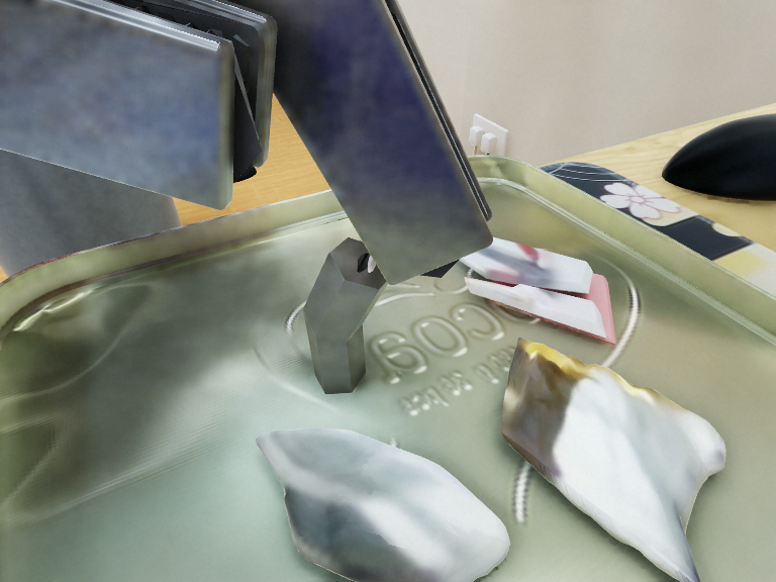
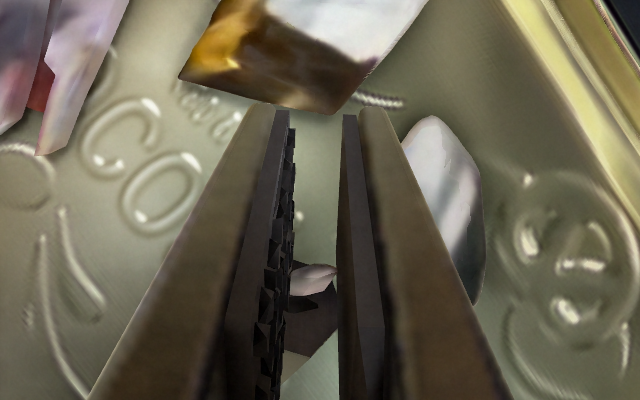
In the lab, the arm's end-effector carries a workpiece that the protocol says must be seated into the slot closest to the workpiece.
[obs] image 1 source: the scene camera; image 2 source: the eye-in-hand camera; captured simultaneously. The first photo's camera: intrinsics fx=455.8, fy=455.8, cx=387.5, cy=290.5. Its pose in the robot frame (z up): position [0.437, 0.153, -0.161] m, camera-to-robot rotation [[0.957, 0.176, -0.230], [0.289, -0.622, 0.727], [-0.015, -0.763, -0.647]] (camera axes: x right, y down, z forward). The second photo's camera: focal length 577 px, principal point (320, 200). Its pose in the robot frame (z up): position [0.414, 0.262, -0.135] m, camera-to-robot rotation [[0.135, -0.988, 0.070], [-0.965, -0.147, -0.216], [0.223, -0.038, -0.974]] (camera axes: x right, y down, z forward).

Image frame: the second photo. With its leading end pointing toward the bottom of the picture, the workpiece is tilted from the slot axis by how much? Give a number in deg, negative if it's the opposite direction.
-8

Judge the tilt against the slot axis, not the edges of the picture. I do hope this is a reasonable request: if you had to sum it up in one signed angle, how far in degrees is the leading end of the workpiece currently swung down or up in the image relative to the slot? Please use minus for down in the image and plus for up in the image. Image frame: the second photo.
+8°

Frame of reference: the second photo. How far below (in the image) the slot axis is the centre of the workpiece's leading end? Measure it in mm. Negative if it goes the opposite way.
-2.3

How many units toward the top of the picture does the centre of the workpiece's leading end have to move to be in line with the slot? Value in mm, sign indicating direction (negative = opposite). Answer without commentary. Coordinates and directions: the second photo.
-2.3

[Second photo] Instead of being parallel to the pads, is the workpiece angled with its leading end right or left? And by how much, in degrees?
8° left

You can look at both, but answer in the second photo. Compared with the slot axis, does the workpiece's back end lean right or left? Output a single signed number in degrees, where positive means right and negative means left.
-6

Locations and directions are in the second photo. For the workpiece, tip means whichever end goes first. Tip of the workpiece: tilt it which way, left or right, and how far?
6° to the left
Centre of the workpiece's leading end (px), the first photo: (370, 267)
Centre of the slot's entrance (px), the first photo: (363, 262)
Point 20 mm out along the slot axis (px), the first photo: (393, 205)
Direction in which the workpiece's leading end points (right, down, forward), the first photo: [-0.29, 0.74, 0.61]
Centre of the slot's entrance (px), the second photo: (294, 304)
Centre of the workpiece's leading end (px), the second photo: (302, 291)
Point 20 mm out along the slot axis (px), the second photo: (326, 261)
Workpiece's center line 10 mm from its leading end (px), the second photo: (310, 278)
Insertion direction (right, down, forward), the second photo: [-0.26, 0.46, 0.85]
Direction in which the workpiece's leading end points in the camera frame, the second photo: [-0.16, 0.34, 0.93]
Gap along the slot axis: 0.7 mm
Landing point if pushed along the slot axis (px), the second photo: (301, 292)
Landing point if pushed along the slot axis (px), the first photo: (369, 269)
